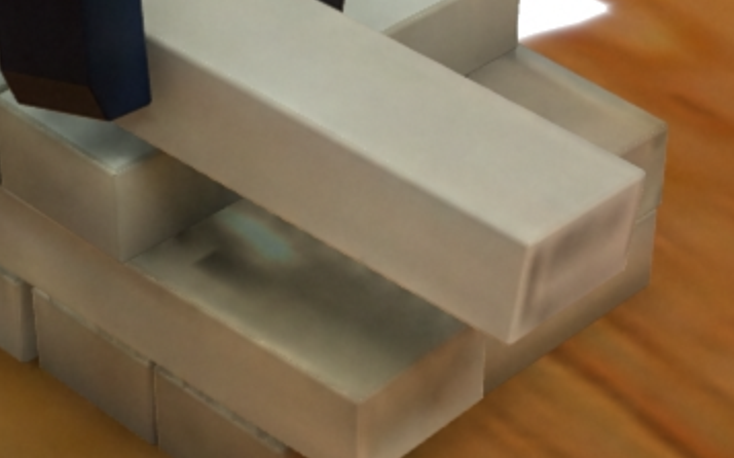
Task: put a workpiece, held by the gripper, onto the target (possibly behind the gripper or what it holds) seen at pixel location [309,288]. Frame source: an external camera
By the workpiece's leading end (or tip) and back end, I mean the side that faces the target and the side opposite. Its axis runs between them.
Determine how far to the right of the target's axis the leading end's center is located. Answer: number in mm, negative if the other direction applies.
2.1

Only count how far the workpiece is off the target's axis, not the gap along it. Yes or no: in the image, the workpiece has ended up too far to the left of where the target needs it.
No

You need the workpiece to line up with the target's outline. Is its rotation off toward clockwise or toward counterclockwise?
It's off toward counterclockwise.

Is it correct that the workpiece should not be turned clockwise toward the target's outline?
No

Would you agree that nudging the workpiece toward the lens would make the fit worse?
No

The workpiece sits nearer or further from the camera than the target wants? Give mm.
Further, 0.7 mm.

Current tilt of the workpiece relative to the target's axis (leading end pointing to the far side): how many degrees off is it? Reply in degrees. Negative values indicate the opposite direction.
-3

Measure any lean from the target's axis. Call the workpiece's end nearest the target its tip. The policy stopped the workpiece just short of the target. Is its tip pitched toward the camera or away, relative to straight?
Its tip is pitched toward the camera.
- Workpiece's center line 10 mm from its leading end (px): (334, 105)
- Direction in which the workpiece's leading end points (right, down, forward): [-0.18, 0.81, 0.55]
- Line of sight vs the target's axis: 52°
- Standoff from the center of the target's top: 17.3 mm
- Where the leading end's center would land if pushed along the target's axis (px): (326, 285)
